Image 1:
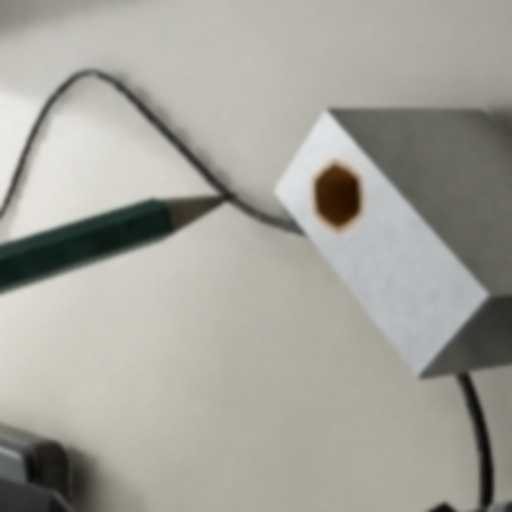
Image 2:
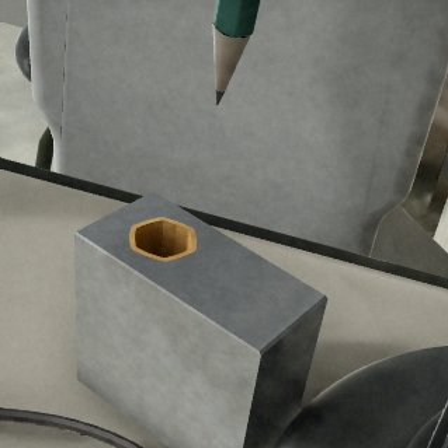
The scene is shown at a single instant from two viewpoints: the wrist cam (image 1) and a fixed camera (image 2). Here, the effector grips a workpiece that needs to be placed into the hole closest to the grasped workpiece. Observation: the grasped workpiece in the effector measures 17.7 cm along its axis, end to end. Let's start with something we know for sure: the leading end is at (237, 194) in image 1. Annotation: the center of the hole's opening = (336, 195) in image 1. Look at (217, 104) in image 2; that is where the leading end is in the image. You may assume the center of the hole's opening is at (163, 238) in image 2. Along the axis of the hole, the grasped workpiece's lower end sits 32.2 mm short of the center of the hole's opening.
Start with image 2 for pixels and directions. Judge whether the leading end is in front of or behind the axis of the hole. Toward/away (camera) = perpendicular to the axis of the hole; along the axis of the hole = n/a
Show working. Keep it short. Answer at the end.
Image 2: leading end at (217, 104), hole at (163, 238)
Image 1: leading end at (237, 194), hole at (336, 195)
Let g be the gap along the axis, d the offset away from image 2's camera, and s the offset to the right in image 2
s ≈ 8.1 mm
In image 2 it looks 26.3 mm out along the axis: 0.78 g + 0.63 d - 0.02 s = 26.3
In image 1 it looks -1.2 mm across the axis (down is positive): -0.99 d + 0.12 s = -1.2
Solving: g = 32.2 mm, d = 2.2 mm
Answer: behind
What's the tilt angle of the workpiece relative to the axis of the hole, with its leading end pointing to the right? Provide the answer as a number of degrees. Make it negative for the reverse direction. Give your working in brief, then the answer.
Leading end at (217, 104)
20 mm back along its center line: (235, 16)
If it were straight, that would be at (228, 4)
The difference has a component of 6.8 px to the right
At about 5.88 px/mm, that's 6.8 / 5.88 = 1.2 mm
Its tail end leans asin(1.2 / 20) = 3° that way, so its leading end points to the left
Answer: -3
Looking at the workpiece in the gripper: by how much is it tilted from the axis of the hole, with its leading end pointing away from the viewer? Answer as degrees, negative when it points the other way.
+11
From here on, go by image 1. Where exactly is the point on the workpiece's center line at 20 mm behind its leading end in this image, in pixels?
(150, 221)
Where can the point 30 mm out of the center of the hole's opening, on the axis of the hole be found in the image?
(216, 202)
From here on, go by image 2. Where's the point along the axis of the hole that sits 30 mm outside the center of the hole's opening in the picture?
(172, 115)
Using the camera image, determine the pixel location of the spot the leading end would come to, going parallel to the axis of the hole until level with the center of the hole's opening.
(202, 235)
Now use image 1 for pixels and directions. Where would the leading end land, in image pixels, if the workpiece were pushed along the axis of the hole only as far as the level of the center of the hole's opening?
(369, 187)
